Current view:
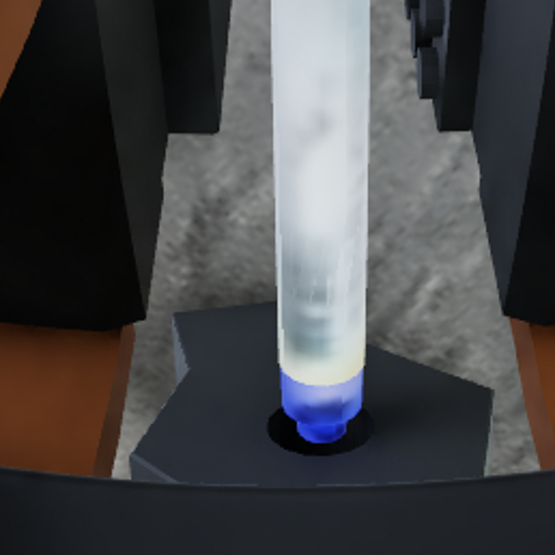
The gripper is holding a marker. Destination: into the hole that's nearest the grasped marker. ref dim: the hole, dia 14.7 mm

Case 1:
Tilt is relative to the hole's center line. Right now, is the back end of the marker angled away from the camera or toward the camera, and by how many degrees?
Toward the camera, 9 degrees

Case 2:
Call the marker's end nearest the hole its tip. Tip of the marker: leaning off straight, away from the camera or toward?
Away

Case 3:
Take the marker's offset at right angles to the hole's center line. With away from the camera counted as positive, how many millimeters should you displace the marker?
2.5 mm

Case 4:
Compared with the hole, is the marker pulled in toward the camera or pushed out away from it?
Pulled in

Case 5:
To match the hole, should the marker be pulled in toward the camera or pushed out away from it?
Pushed out
